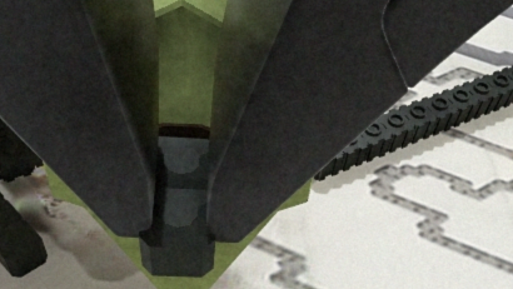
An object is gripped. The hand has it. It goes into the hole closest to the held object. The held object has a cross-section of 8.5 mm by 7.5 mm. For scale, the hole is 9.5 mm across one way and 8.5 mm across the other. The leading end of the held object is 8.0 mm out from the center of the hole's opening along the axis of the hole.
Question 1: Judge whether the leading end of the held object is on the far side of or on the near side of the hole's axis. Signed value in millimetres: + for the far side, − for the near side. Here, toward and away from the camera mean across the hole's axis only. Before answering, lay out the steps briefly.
Leading end at (183, 153), hole at (182, 148)
Gap along the axis ≈ 8.0 mm
Pushed straight in, it lands at (184, 108)
Its miss has a component of 39.6 px to the near side
Scale that way ≈ 5.34 px/mm
Offset = 39.6 / 5.34 = 7.4 mm
So: -7.4
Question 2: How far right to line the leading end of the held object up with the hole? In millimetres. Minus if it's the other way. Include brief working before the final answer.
Leading end at (183, 153), hole at (182, 148)
Gap along the axis ≈ 8.0 mm
Pushed straight in, it lands at (184, 108)
Its miss has a component of 0.9 px right
Scale that way ≈ 7.34 px/mm
Offset = 0.9 / 7.34 = 0.1 mm
So: -0.1
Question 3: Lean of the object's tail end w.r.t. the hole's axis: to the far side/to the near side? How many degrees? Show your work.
If it were straight, the object would be seen about 46° from end-on
It's seen about 50° from end-on
Its tail end leans 50 - 46 = 4° to the far side, so its leading end points to the near side
So: far side, 4°
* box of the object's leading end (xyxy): [148, 133, 217, 172]
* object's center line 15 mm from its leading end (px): (177, 255)
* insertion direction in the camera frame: [-0.06, -0.83, 0.55]
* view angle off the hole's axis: 46°
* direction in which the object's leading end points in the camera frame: [-0.02, -0.87, 0.50]
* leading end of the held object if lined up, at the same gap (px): (181, 191)
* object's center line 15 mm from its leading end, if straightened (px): (181, 250)
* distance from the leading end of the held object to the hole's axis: 7.4 mm
